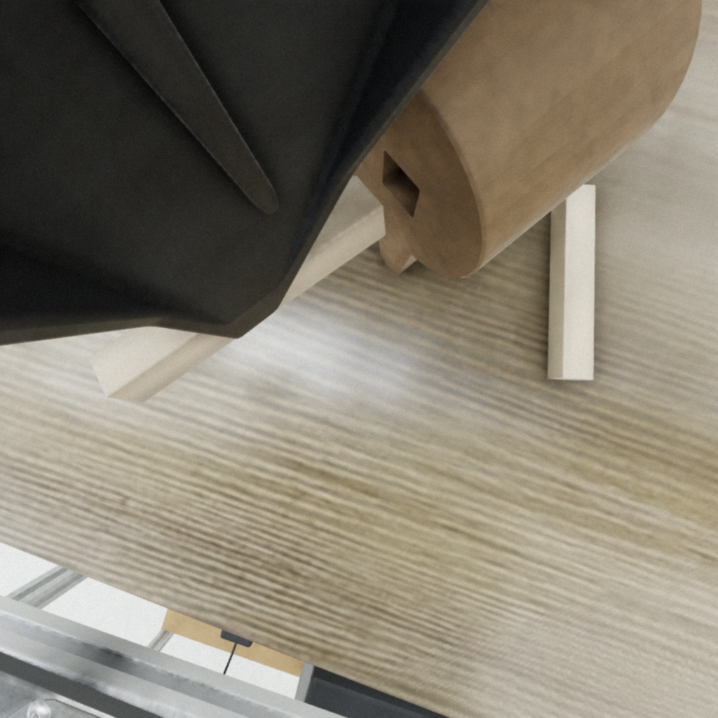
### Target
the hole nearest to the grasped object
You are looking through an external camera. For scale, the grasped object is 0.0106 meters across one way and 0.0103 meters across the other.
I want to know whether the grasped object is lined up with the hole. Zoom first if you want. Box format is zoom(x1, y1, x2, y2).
zoom(290, 120, 440, 270)
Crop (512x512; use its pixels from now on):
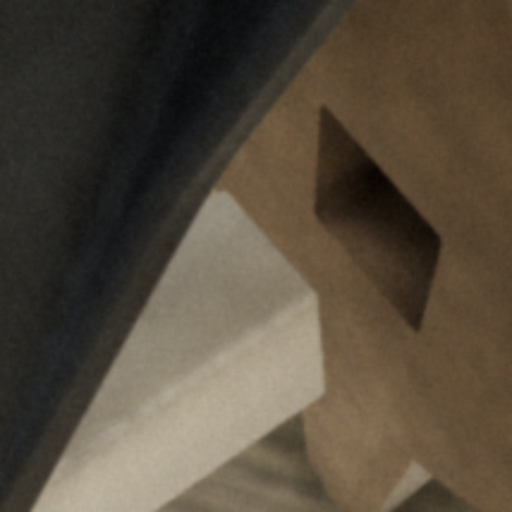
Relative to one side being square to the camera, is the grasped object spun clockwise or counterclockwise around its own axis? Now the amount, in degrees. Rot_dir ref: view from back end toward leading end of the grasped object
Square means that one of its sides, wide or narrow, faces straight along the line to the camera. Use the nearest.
counterclockwise, 34 degrees
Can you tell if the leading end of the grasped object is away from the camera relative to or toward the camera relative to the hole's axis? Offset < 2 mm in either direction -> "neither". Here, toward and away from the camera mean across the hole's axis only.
neither
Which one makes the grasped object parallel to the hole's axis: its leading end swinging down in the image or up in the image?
up
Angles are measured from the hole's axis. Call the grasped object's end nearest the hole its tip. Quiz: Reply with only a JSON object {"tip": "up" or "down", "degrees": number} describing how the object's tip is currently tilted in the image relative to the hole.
{"tip": "down", "degrees": 4}
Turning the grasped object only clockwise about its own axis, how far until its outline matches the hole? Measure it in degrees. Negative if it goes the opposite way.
11
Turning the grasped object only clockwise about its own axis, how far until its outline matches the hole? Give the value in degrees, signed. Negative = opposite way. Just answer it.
11
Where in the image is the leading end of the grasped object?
[278, 295]
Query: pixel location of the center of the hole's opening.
[373, 226]
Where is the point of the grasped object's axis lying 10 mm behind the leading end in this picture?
[153, 380]
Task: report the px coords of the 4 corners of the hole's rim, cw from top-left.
[320, 100], [443, 239], [418, 335], [314, 215]
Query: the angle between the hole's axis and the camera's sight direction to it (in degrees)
67 degrees
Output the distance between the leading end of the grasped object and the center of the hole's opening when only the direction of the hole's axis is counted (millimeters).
7.6 mm
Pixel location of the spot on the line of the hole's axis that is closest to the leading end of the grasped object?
[283, 298]
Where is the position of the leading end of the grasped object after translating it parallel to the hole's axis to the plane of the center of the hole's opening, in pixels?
[367, 223]
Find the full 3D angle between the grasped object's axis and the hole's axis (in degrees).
4 degrees
